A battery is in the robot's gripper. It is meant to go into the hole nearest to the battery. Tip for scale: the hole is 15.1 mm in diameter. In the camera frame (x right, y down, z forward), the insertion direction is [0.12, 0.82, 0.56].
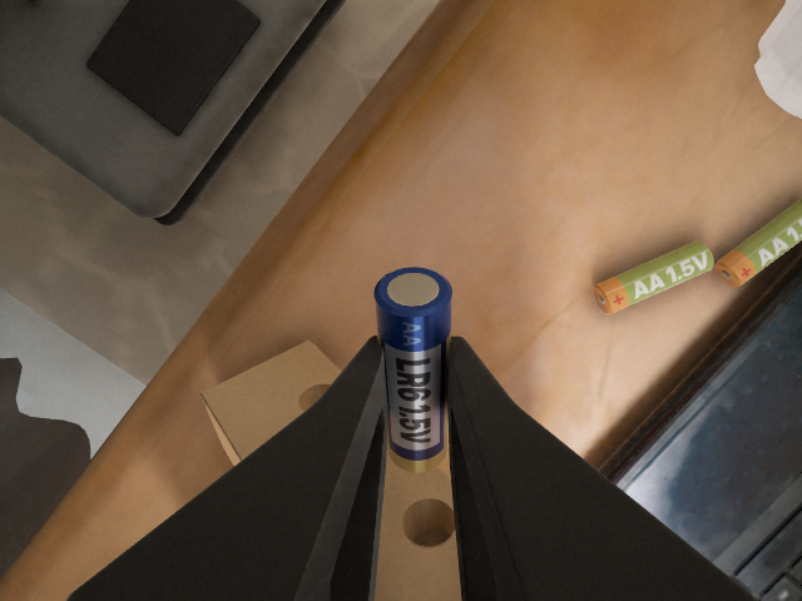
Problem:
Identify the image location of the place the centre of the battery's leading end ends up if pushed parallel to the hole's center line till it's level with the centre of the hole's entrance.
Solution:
[429, 531]
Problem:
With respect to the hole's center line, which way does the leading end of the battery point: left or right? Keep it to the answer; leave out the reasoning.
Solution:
Left
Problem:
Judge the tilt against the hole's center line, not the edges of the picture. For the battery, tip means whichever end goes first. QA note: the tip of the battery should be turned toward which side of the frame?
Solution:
Right
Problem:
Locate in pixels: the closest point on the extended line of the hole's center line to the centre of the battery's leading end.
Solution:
[416, 439]
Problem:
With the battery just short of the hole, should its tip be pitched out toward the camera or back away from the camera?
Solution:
Out toward the camera
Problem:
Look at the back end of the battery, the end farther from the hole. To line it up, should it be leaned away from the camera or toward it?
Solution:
Away
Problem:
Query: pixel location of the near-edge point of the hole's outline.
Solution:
[432, 546]
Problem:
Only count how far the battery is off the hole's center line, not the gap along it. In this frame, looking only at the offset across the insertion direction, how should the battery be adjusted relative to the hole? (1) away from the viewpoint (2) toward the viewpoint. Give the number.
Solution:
1
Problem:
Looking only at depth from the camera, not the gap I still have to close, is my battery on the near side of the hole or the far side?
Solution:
It's on the near side.
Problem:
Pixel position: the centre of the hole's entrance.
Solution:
[428, 521]
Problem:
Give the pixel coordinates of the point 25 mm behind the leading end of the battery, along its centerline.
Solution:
[415, 380]
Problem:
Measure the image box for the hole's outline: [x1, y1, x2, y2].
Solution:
[401, 498, 456, 546]
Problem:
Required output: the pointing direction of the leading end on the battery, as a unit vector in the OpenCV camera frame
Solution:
[0.04, 0.76, 0.65]
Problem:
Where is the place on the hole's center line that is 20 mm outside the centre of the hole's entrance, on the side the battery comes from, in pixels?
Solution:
[421, 475]
